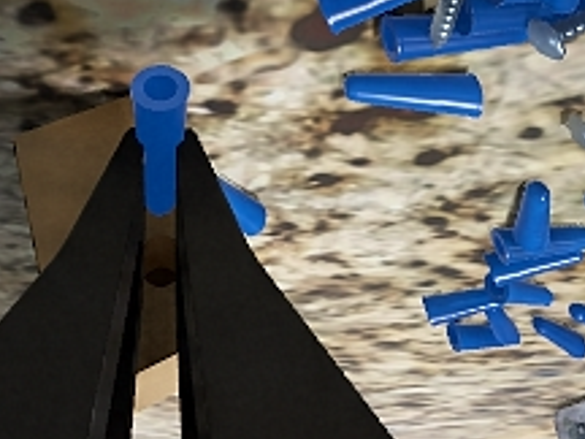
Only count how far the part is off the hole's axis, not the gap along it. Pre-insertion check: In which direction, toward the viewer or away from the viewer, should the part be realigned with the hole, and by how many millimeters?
Toward the viewer, 3.0 mm
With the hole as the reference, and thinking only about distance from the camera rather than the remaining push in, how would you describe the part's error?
Further from the camera than the target
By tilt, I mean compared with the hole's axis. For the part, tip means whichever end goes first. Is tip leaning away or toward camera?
toward
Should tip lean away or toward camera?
away
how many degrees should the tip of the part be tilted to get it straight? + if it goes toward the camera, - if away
-12°
